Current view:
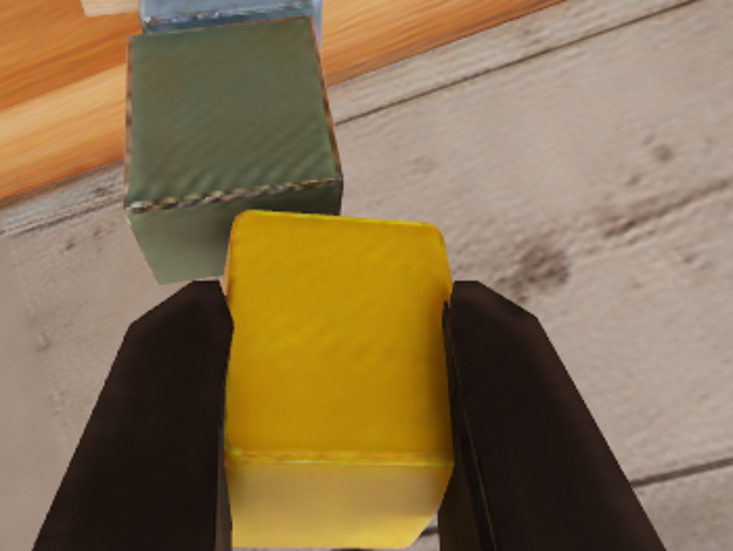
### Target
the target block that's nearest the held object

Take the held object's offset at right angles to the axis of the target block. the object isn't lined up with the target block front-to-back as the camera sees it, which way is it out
back, away from the camera
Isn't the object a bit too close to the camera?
No
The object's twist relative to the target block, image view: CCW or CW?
CW
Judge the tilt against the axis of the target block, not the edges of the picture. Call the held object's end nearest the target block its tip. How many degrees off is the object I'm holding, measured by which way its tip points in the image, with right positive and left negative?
7°
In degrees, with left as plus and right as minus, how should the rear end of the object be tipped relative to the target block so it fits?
-7°
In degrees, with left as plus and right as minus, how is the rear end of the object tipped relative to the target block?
+7°
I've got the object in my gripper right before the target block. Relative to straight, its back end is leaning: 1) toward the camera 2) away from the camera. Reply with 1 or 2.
1
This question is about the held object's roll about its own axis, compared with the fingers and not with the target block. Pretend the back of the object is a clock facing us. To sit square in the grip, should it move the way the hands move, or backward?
It should move backward, 8°.
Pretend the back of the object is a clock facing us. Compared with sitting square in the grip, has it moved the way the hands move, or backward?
It has moved the way the hands move, 8°.
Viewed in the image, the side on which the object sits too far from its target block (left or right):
Right
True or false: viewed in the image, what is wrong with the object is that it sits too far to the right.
True
